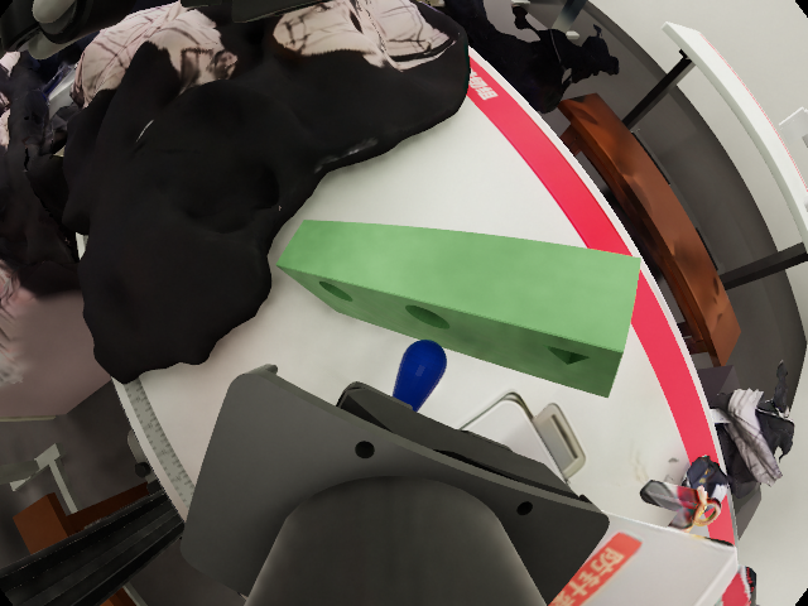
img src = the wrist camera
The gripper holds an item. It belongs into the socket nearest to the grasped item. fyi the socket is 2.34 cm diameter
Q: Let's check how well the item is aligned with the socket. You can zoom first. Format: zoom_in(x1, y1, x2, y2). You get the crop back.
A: zoom_in(370, 270, 530, 430)
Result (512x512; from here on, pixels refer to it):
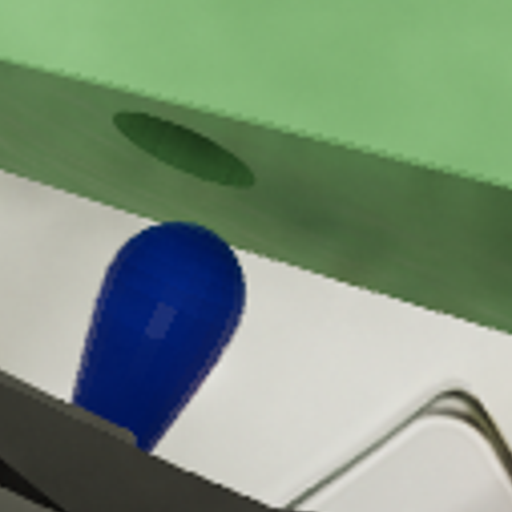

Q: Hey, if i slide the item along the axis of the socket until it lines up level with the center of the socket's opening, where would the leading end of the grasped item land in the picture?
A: (230, 173)

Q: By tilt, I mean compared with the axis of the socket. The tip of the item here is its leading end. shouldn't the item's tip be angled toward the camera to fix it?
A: no

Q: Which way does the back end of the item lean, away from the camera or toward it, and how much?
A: Away from the camera, 15 degrees.

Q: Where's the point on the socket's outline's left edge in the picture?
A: (112, 117)

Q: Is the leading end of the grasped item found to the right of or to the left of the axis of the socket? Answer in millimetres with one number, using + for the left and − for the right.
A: -8

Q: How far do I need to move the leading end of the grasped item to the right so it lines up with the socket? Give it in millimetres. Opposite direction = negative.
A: -8

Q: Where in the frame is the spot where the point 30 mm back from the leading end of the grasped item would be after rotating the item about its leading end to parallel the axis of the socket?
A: (117, 413)

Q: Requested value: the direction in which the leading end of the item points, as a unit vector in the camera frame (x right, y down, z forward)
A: [0.41, -0.91, 0.02]

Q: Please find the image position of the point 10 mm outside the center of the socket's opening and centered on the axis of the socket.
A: (155, 210)

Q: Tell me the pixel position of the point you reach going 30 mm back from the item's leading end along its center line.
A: (120, 409)

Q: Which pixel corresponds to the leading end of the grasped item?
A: (205, 227)

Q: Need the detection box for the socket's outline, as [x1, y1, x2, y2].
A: [112, 110, 256, 187]

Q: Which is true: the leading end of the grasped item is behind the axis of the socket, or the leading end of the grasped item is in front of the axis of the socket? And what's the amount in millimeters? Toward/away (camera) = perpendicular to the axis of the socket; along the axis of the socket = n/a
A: Unclear from this view: somewhere between 4 mm in front and 6 mm behind. I'd look again from closer, or from another side.
